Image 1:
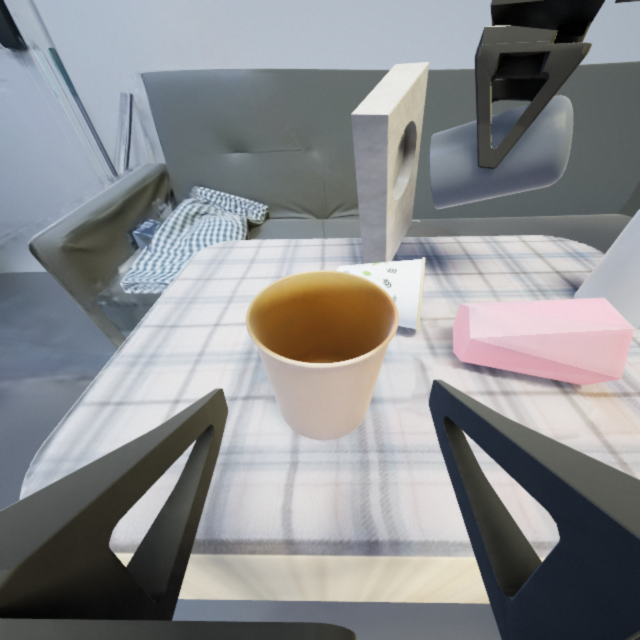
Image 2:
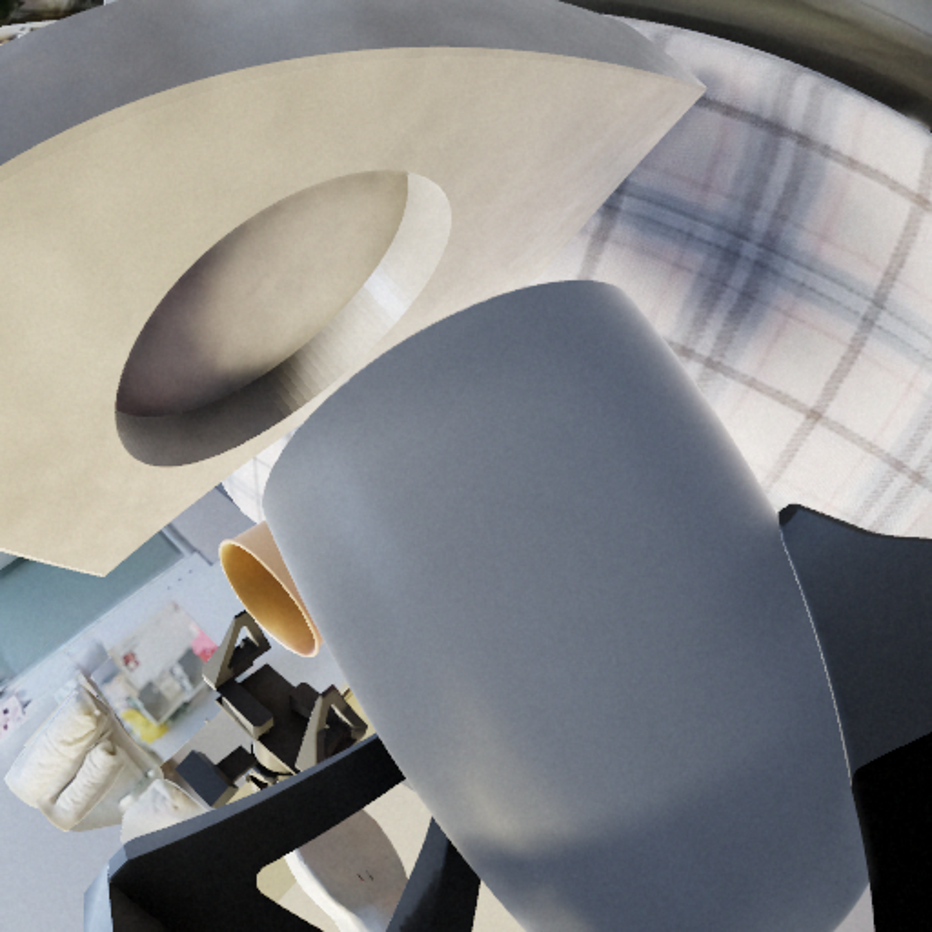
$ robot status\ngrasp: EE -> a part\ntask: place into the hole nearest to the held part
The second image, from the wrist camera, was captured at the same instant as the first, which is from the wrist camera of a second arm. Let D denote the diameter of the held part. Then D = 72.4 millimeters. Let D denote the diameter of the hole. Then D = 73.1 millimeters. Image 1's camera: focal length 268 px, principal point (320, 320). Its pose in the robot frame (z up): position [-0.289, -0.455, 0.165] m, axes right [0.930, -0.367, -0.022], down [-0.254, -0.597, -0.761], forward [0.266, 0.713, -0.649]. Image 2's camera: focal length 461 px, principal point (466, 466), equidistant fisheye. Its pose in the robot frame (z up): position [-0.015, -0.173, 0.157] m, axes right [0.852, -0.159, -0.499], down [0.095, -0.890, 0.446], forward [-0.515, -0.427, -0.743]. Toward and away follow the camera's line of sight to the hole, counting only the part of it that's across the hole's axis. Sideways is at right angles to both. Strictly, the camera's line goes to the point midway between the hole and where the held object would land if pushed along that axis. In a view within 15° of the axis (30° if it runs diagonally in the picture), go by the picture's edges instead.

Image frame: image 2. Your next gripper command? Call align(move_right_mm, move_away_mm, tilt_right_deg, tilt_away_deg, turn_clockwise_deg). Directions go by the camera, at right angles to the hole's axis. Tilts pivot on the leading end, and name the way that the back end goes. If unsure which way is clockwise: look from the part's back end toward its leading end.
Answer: align(-11.7, -0.9, 10, 16, 0)
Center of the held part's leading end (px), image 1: (436, 173)
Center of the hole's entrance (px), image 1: (404, 163)
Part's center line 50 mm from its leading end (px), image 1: (491, 159)
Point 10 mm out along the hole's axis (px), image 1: (414, 163)
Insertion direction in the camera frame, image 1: [-0.86, -0.32, 0.40]
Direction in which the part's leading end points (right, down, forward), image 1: [-0.84, -0.02, 0.54]
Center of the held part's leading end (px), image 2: (463, 433)
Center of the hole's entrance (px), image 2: (298, 337)
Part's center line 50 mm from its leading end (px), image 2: (613, 684)
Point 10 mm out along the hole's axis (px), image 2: (329, 377)
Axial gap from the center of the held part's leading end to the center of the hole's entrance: 33 mm
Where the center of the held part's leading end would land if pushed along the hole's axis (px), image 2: (347, 298)
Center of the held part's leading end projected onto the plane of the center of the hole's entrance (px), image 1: (405, 170)
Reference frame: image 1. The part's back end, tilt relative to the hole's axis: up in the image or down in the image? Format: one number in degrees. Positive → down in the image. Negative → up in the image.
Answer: -19
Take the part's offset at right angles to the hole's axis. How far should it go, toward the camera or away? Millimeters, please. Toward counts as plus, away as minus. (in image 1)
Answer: +9 mm
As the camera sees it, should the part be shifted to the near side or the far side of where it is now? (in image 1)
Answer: the near side
